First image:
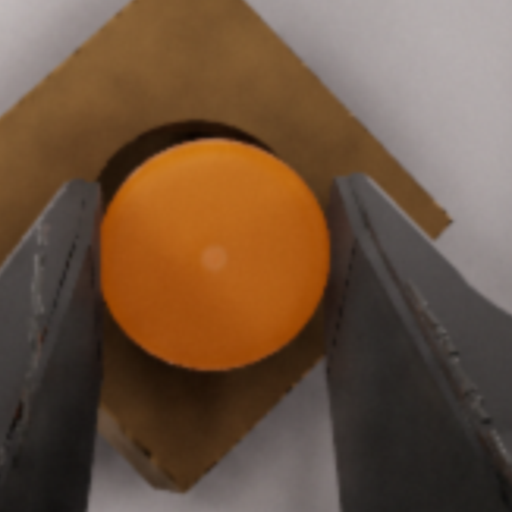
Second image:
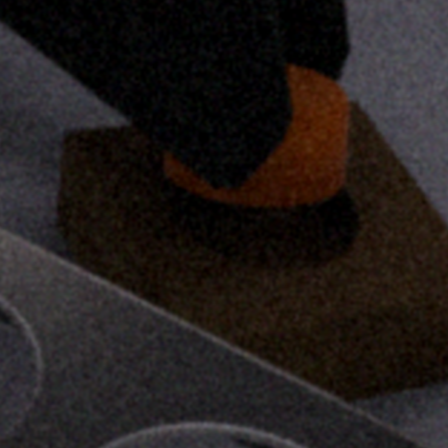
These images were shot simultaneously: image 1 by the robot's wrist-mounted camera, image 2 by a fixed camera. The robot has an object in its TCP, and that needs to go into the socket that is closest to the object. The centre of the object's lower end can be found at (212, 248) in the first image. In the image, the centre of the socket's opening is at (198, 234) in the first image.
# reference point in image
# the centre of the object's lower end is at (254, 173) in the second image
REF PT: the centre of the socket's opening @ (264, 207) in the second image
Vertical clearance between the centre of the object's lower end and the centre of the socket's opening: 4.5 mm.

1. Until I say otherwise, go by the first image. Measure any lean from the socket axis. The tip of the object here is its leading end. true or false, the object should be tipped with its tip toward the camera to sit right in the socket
true
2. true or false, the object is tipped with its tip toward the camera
false
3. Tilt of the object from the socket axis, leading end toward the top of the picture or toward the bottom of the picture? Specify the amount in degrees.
Up, 4°
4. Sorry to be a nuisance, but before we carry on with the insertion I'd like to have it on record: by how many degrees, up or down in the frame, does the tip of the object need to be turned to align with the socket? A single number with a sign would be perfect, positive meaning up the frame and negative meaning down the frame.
-4°
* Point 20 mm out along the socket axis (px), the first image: (254, 210)
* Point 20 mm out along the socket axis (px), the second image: (290, 69)
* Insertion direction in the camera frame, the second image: [-0.28, 0.70, 0.65]
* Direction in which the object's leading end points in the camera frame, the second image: [-0.15, 0.88, 0.46]
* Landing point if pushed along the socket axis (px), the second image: (249, 202)
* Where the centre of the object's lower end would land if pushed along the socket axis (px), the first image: (200, 252)
